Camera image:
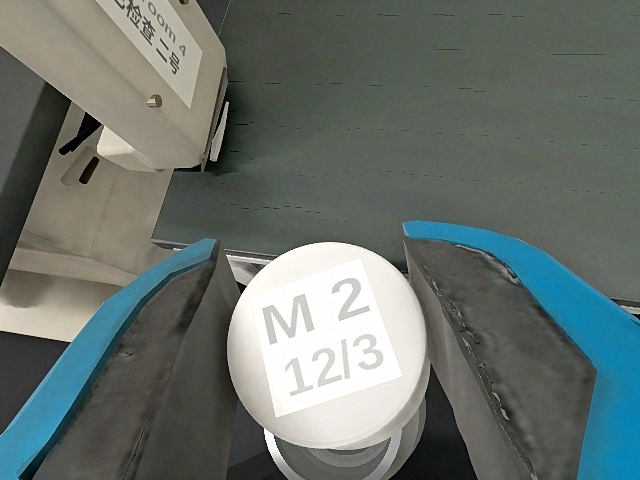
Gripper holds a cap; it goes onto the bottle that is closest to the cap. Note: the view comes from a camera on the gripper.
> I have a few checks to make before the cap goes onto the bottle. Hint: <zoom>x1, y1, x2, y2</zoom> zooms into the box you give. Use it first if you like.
<zoom>160, 100, 540, 480</zoom>
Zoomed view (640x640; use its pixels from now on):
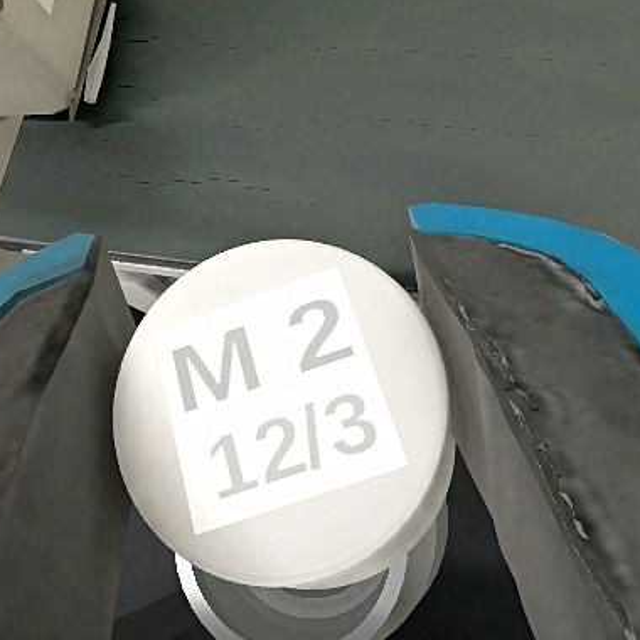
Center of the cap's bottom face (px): [310, 432]
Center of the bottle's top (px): [287, 535]
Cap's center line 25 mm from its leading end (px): [274, 396]
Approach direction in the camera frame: [0.19, 0.31, 0.93]
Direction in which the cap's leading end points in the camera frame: [0.22, 0.42, 0.88]
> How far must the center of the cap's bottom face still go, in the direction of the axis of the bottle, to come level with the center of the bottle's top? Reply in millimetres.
Unclear from nearly end-on: probably 0 to 11 mm. A look from the side would settle it.
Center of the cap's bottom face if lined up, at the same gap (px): [282, 537]
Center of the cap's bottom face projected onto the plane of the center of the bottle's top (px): [314, 433]
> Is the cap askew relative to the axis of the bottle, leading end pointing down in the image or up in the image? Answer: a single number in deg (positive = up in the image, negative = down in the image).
-7
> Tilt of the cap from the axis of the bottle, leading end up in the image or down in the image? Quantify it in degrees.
Down, 7 degrees
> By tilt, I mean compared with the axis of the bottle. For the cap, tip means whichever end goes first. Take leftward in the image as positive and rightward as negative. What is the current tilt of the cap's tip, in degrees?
-2°
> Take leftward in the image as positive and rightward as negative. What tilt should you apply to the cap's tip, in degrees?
2°
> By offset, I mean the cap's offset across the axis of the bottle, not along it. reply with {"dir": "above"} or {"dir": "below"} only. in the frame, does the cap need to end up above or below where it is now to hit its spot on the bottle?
{"dir": "below"}
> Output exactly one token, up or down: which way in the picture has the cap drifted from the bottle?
up
